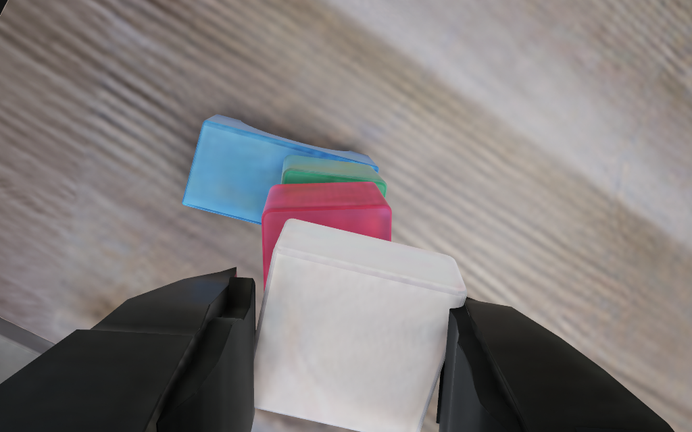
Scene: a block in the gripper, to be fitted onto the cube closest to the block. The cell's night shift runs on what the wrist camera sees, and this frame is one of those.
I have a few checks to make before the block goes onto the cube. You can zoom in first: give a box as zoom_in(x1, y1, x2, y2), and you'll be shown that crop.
zoom_in(240, 130, 530, 420)
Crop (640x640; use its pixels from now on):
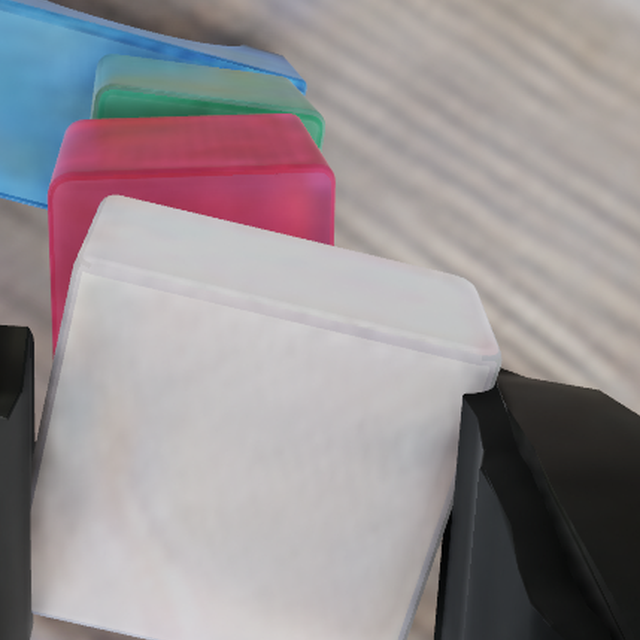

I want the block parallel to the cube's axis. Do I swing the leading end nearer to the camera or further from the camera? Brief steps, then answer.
Leading end at [248, 391]
10 mm back along its center line: [244, 454]
If it were straight, that would be at [261, 445]
The difference has a component of 5.7 px further from the camera
At about 12.14 px/mm, that's 5.7 / 12.14 = 0.5 mm
Its rear end leans asin(0.5 / 10) = 3° that way, so its leading end points nearer to the camera
=> further

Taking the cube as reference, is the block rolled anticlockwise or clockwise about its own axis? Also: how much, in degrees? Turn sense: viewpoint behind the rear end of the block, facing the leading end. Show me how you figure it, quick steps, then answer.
Across its leading end, its midline runs from [69, 350] to [425, 432]
Matched to the cube, that would run from [66, 388] to [432, 395]
So it's rolled about 13° clockwise
=> clockwise, 13°

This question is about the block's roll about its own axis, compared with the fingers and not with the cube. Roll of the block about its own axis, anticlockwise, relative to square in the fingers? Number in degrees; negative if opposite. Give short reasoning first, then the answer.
Across its leading end, its midline runs from [69, 350] to [425, 432]
Square in the fingers, that would run from [65, 379] to [431, 403]
So it's rolled about 10° clockwise
=> -10

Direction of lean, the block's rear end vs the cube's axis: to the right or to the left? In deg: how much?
left, 8°

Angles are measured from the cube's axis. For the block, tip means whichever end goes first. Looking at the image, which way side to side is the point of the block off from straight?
Right

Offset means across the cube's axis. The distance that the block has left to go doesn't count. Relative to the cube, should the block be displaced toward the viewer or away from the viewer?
Away from the viewer
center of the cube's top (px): [194, 312]
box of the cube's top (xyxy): [45, 166, 338, 452]
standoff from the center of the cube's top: 25.7 mm
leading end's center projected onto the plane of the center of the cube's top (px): [223, 292]
